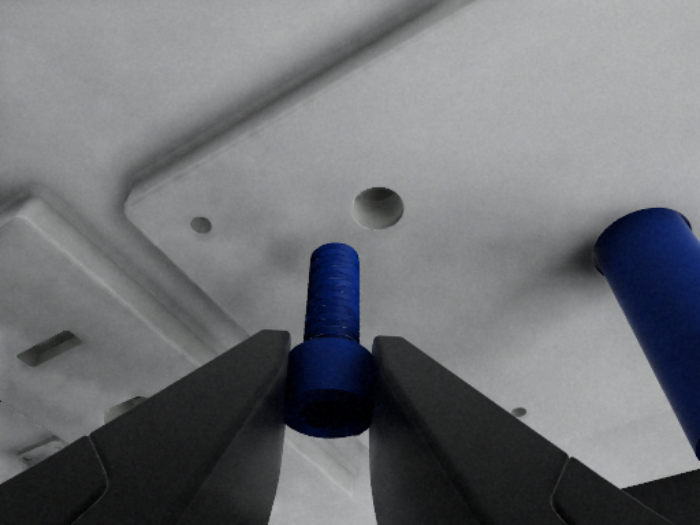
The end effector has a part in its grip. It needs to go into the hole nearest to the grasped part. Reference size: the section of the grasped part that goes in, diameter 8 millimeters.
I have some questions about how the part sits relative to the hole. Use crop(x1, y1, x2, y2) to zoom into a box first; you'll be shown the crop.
crop(210, 180, 500, 470)
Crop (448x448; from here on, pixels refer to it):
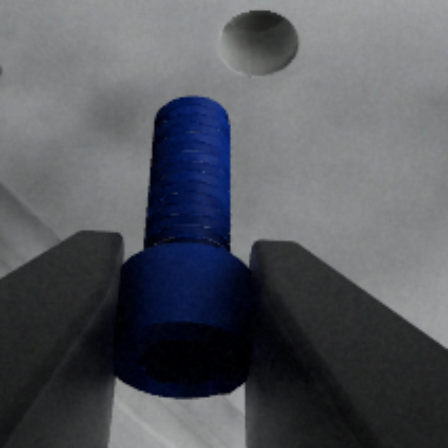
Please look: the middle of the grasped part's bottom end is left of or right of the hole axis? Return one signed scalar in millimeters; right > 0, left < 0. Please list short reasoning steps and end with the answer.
Leading end at (192, 123), hole at (258, 45)
Gap along the axis ≈ 11.4 mm
Pushed straight in, it lands at (194, 59)
Its miss has a component of 63.7 px left
Scale that way ≈ 8.76 px/mm
Offset = 63.7 / 8.76 = 7.3 mm
So: -7.3
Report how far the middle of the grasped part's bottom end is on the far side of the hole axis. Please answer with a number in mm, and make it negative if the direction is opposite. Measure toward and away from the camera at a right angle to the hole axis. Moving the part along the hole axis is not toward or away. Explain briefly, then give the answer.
Leading end at (192, 123), hole at (258, 45)
Gap along the axis ≈ 11.4 mm
Pushed straight in, it lands at (194, 59)
Its miss has a component of 14.0 px farther from the camera
Scale that way ≈ 7.18 px/mm
Offset = 14.0 / 7.18 = 1.9 mm
So: 1.9
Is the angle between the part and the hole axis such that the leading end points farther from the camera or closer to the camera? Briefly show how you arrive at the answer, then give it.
Leading end at (192, 123)
20 mm back along its center line: (185, 281)
If it were straight, that would be at (187, 269)
The difference has a component of 12.6 px farther from the camera
At about 7.44 px/mm, that's 12.6 / 7.44 = 1.7 mm
Its back end leans asin(1.7 / 20) = 5° that way, so its leading end points closer to the camera
So: closer
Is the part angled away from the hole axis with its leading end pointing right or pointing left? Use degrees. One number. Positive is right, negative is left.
1
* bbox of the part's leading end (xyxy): [154, 95, 230, 149]
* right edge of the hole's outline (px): (297, 44)
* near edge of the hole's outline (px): (258, 11)
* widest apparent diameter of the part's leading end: 76 px
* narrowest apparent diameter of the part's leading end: 54 px
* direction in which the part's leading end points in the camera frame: [0.01, -0.71, 0.71]
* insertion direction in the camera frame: [0.00, -0.64, 0.77]
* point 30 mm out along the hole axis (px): (269, 241)
